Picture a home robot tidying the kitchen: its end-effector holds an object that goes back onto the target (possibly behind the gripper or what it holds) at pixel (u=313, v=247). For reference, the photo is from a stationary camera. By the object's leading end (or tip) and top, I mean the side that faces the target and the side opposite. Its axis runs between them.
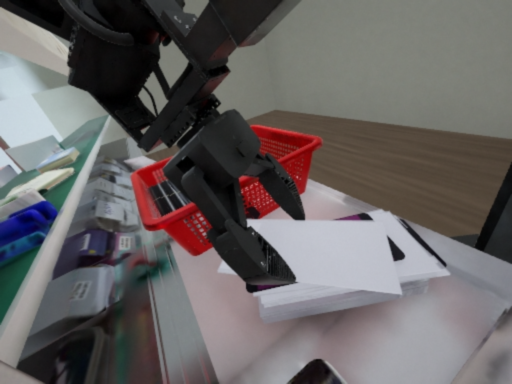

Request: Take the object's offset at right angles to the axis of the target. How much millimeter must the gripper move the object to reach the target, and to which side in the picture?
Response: 14.0 mm to the right

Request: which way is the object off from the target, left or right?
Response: left

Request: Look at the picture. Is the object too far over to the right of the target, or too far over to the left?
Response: left

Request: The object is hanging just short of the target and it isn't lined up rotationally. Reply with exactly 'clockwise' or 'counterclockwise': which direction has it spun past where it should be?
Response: clockwise

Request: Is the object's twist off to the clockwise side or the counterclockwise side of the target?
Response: clockwise

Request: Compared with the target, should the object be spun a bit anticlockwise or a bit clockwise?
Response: anticlockwise
